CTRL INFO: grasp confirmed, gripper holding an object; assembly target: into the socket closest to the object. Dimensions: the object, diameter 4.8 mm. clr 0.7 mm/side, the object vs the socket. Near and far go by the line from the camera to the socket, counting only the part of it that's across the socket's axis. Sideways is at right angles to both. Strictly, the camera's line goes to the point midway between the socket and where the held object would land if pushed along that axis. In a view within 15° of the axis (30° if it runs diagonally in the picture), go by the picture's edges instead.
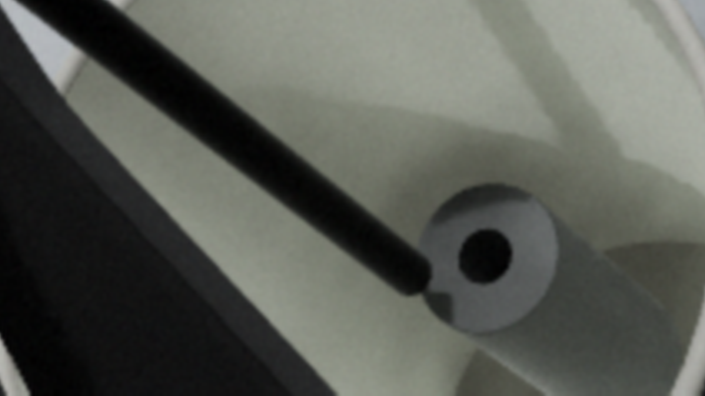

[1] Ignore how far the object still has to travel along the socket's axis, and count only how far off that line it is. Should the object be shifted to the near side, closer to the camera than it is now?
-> Yes

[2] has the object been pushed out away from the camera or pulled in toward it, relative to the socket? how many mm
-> pushed out away from the camera, 2.1 mm

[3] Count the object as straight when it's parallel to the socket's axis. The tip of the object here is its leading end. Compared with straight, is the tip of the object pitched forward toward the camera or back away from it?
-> The tip is pitched back away from the camera.

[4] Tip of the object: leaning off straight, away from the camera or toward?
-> Away

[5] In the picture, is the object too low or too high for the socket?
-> It's too low in the picture.

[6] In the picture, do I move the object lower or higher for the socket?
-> Move it higher in the picture.

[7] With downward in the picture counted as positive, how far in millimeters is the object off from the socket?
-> +6.2 mm
